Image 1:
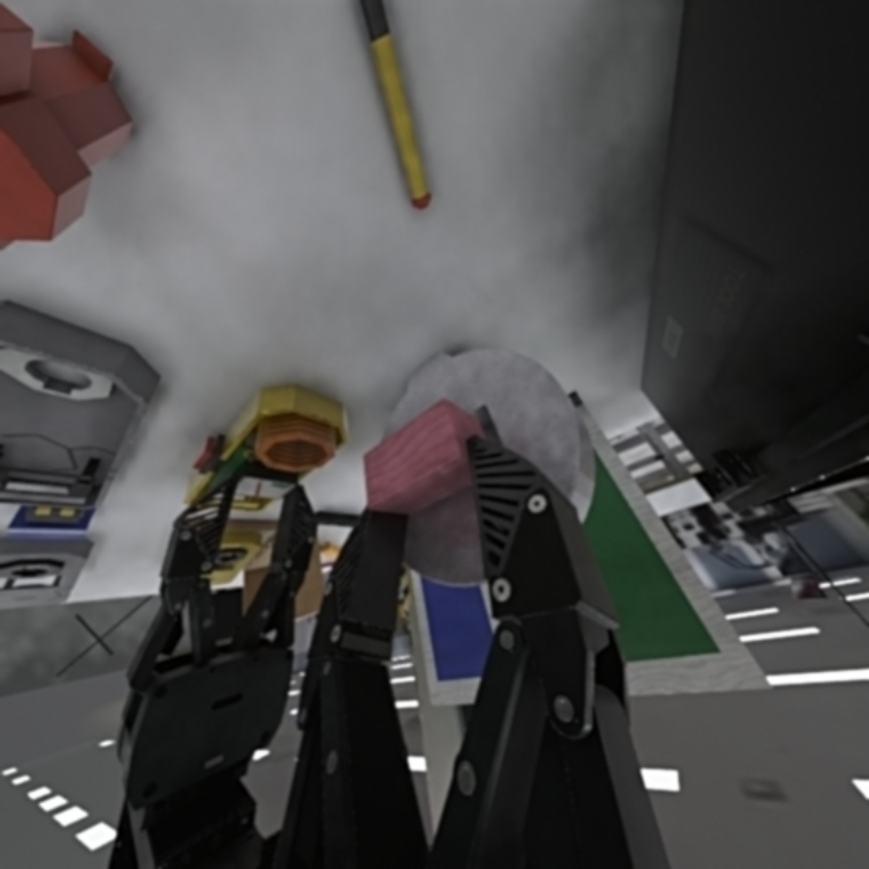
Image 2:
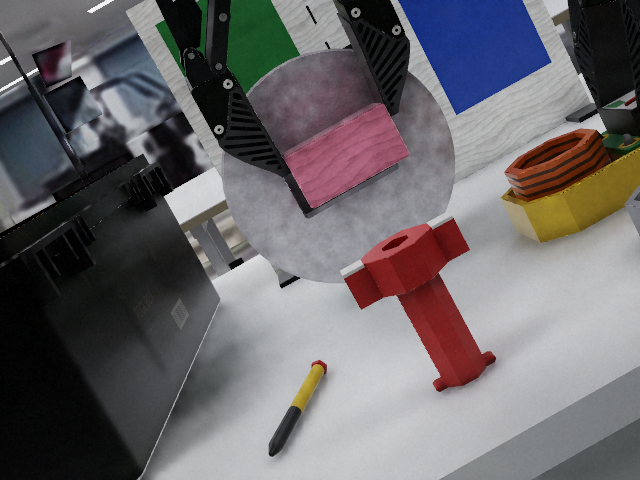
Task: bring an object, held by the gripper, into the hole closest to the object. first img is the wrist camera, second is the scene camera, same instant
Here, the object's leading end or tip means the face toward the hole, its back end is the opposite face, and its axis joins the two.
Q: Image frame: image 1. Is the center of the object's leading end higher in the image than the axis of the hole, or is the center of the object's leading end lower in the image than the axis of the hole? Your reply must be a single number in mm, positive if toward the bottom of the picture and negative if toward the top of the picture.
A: 10
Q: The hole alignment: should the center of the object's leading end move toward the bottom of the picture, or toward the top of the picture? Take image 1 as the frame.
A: Up
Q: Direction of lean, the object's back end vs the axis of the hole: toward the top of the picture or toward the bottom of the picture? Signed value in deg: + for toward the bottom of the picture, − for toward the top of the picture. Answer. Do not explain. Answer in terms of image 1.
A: 1
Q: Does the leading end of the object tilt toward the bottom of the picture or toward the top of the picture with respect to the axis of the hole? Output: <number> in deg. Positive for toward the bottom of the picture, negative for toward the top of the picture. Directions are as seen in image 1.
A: -1
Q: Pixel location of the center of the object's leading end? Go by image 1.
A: [443, 468]
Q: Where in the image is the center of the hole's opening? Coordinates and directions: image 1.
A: [450, 453]
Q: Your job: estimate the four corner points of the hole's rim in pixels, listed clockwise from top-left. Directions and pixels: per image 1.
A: [407, 453], [485, 403], [506, 454], [416, 500]
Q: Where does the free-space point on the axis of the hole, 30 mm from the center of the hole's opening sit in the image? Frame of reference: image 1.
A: [417, 439]
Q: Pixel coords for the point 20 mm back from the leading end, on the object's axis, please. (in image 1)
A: [421, 461]
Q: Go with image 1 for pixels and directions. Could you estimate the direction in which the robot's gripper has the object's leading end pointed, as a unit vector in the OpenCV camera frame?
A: [0.63, 0.29, 0.72]
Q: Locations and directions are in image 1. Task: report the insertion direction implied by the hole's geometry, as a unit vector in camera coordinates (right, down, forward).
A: [0.62, 0.30, 0.72]
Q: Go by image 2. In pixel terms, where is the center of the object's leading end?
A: [341, 152]
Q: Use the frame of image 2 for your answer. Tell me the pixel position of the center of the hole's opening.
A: [339, 168]
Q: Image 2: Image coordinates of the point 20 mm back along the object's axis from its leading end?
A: [344, 154]
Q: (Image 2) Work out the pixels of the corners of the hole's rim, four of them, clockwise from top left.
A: [278, 169], [373, 116], [400, 168], [306, 220]
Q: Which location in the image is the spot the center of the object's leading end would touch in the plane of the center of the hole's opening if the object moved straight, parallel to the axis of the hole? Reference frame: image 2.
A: [340, 152]
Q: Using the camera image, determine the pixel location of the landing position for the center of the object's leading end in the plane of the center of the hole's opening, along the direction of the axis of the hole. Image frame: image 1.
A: [446, 469]
